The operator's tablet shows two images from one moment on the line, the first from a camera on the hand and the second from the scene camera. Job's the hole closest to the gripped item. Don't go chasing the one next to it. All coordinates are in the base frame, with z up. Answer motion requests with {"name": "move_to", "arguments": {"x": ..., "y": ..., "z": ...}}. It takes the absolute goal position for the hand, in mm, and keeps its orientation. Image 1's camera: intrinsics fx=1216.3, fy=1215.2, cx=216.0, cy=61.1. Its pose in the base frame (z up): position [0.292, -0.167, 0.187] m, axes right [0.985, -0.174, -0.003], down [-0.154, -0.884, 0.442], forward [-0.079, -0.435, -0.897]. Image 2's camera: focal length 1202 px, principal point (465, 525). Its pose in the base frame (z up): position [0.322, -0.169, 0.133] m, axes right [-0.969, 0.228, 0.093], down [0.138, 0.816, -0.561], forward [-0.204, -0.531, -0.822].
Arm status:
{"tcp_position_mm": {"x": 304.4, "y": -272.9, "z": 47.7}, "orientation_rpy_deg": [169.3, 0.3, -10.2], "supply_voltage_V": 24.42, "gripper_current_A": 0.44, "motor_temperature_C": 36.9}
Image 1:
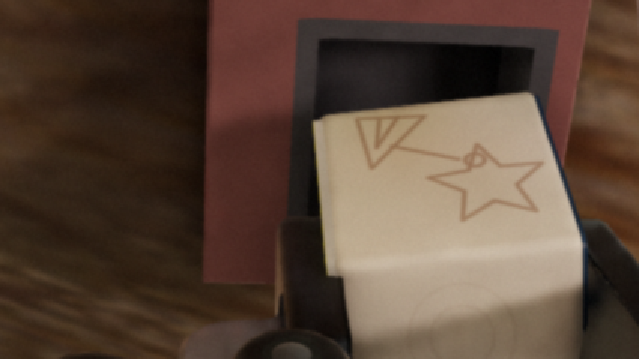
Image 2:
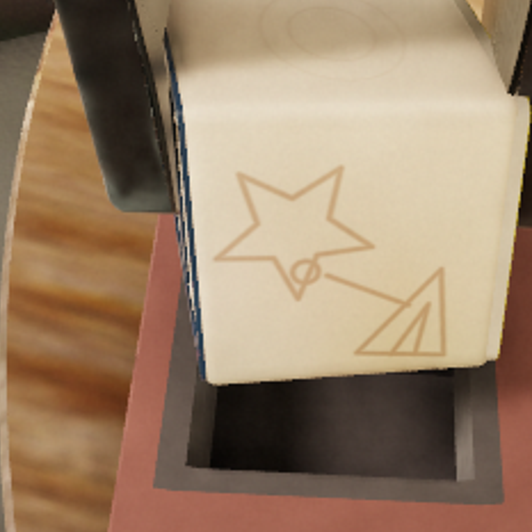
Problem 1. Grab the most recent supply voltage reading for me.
24.42 V
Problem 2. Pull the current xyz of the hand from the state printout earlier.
{"x": 304.4, "y": -272.9, "z": 47.7}
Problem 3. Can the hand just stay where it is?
{"name": "move_to", "arguments": {"x": 304.4, "y": -272.9, "z": 47.7}}
